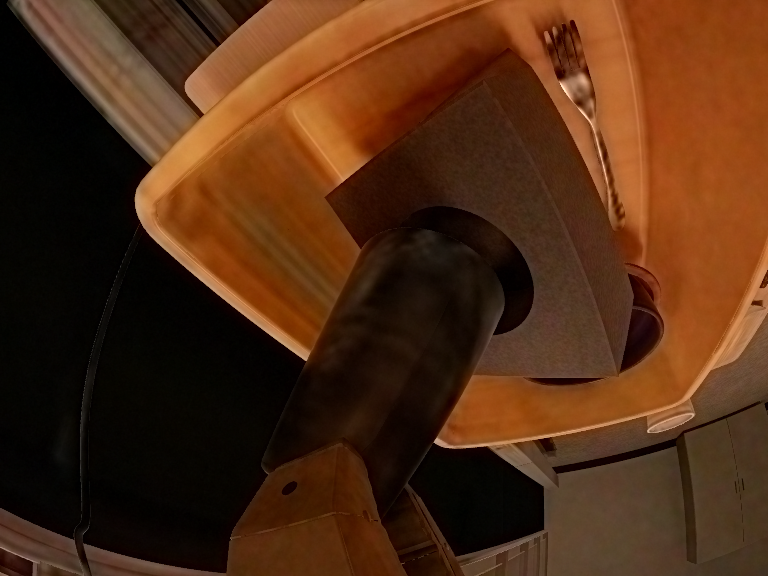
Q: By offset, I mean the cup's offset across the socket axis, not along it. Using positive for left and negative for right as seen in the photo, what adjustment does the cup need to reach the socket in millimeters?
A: -7.6 mm
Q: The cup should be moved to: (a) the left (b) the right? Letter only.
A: b
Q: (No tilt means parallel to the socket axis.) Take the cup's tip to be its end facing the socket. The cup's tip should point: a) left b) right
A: b
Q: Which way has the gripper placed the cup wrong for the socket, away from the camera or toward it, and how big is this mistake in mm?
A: Away from the camera, 8.9 mm.
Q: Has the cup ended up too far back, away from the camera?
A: Yes
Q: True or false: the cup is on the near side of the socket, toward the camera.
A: False
